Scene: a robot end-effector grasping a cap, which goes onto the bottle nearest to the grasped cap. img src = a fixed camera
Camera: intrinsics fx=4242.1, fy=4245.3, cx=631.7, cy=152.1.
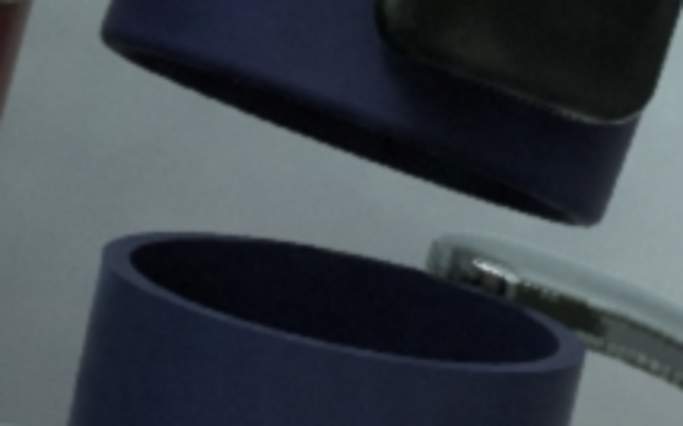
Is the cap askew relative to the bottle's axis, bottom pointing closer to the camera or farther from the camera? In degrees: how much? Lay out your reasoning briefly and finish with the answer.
If it were straight, the cap would be seen about 81° from end-on
It's seen about 93° from end-on
Its back end leans 93 - 81 = 12° farther from the camera, so its bottom points closer to the camera
Final answer: 12 deg closer

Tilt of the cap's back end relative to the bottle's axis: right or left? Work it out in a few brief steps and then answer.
Bottom at (347, 137)
10 mm back along its center line: (392, 19)
If it were straight, that would be at (373, 14)
The difference has a component of 18.9 px right
At about 12.69 px/mm, that's 18.9 / 12.69 = 1.5 mm
Its back end leans asin(1.5 / 10) = 9° that way, so its bottom points left
Final answer: right

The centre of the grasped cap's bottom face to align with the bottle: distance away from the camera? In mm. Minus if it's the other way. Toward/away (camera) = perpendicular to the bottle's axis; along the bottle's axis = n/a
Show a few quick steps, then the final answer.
Bottom at (347, 137), bottle at (345, 299)
Gap along the axis ≈ 8.0 mm
Pushed straight on, it lands at (326, 234)
Its miss has a component of 59.5 px farther from the camera
Scale that way ≈ 2.49 px/mm
Offset = 59.5 / 2.49 = 23.9 mm
Final answer: -23.9

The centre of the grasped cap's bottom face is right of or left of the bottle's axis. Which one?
left

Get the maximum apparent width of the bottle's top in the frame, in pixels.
495

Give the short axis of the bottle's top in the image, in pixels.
98

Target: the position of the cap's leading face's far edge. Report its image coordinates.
(337, 149)

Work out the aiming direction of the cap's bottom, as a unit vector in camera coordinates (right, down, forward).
[-0.35, 0.93, -0.08]
